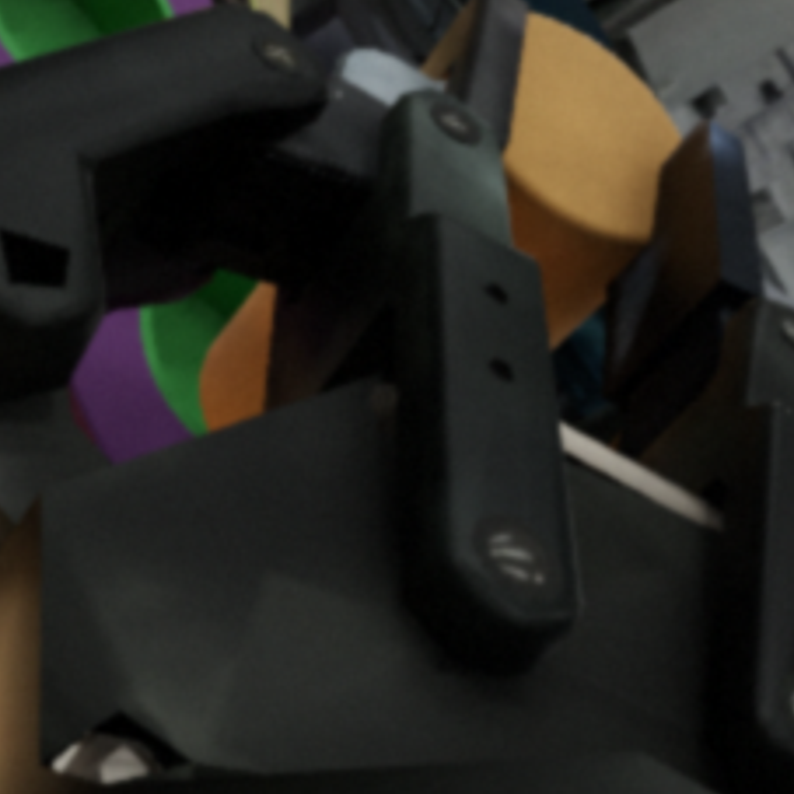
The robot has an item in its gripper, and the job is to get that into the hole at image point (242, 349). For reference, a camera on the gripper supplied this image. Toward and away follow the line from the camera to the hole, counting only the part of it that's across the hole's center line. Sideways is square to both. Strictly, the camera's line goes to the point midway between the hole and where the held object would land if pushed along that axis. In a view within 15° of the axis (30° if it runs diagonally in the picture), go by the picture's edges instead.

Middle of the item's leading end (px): [303, 418]
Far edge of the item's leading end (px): [373, 374]
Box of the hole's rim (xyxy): [151, 248, 325, 455]
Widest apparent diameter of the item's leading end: 234 px
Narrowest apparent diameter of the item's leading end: 169 px
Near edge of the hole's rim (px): [168, 386]
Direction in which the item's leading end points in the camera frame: [-0.48, 0.53, 0.70]
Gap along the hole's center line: 25 mm
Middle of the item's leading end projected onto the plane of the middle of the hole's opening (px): [210, 466]
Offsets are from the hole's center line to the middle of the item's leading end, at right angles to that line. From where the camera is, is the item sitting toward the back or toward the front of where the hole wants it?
front
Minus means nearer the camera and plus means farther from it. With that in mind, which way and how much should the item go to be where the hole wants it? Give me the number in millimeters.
+21 mm
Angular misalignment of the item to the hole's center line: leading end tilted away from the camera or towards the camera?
Away
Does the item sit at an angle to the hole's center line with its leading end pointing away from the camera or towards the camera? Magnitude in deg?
Away, 5°
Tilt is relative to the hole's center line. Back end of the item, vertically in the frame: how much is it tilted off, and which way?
14°, up
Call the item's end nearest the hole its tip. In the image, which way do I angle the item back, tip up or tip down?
Tip up
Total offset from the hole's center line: 26 mm
